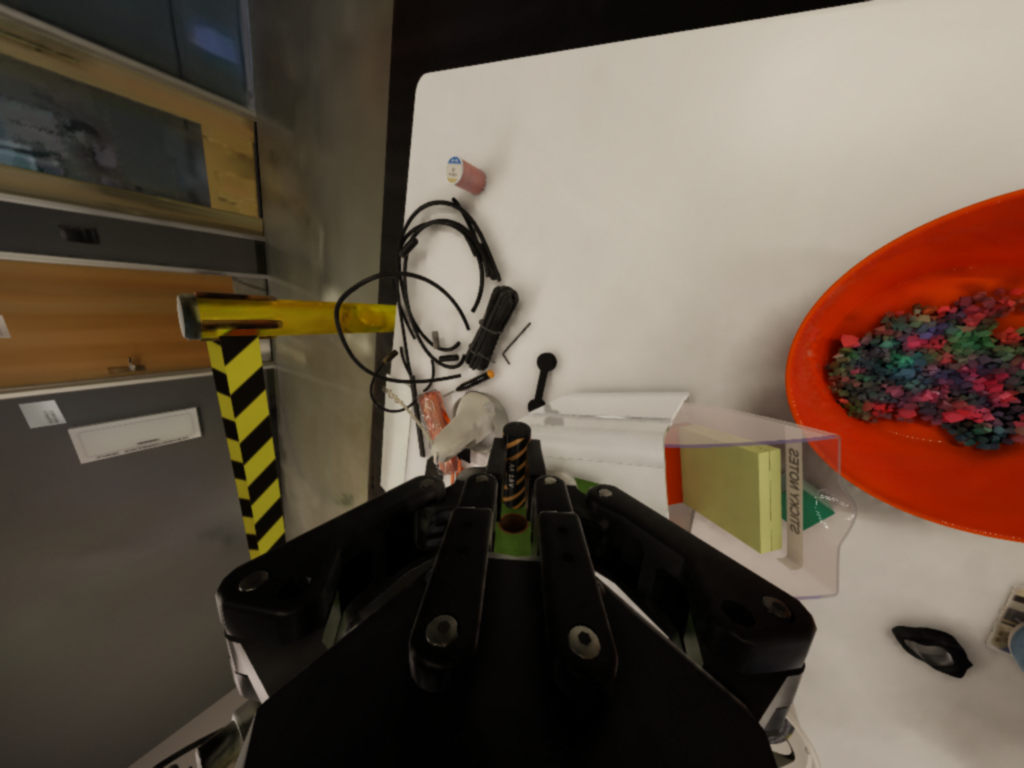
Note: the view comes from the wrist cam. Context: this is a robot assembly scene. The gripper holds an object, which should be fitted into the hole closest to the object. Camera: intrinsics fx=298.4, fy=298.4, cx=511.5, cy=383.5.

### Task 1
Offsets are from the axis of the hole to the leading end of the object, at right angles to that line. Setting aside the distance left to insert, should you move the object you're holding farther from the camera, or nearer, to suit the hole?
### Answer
Nearer
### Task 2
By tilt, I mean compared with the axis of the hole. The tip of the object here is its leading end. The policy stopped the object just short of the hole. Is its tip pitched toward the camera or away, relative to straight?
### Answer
Its tip is pitched away from the camera.
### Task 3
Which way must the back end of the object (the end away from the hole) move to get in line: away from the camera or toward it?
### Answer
Away from the camera
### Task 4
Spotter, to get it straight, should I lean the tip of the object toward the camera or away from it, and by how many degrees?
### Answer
Toward the camera, 13°
